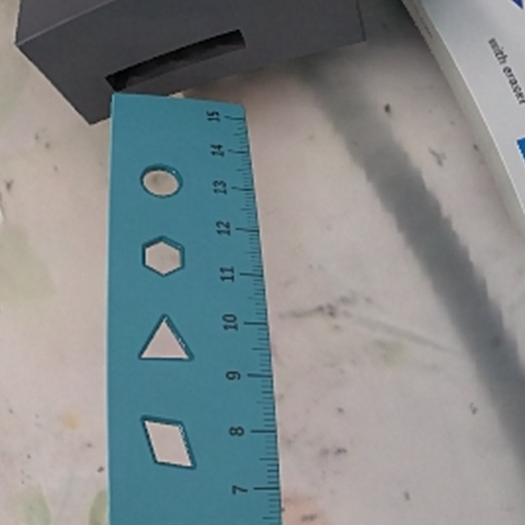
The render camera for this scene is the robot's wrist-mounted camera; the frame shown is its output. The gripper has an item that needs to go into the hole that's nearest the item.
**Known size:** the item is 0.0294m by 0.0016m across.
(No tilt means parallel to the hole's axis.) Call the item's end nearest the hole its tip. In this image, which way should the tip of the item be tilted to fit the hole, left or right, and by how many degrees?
Left, 4 degrees
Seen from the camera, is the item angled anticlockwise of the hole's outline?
No
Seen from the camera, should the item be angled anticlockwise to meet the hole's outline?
Yes
